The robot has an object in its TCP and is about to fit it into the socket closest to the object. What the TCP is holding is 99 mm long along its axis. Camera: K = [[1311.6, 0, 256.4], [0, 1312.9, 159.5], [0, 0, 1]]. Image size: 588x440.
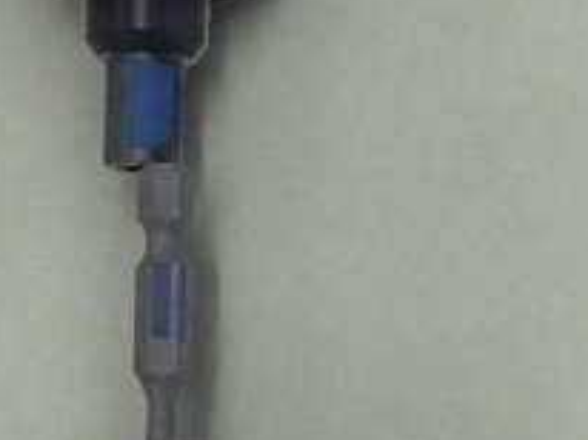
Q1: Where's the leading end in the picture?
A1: (166, 166)

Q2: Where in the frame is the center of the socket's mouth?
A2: (142, 169)

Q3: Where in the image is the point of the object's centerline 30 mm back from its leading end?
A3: (161, 410)

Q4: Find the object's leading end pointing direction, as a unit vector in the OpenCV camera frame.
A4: [0.01, -0.98, 0.18]

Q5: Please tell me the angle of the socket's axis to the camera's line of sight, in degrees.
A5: 84 deg

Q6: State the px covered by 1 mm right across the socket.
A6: 7.7

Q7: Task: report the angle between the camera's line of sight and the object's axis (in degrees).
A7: 80 deg

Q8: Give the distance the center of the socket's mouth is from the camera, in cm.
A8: 17.2 cm

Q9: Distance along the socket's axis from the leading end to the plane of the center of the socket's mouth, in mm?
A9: 0.4 mm

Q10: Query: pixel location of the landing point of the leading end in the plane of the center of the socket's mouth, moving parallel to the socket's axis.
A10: (166, 163)

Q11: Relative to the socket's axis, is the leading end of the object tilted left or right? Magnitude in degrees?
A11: 0 deg

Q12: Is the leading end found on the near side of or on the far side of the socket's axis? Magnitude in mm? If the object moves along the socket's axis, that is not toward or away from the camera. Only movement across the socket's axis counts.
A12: Unclear from this view: somewhere between 16.0 mm to the near side and 2.0 mm to the near side. A closer look or another angle would help.
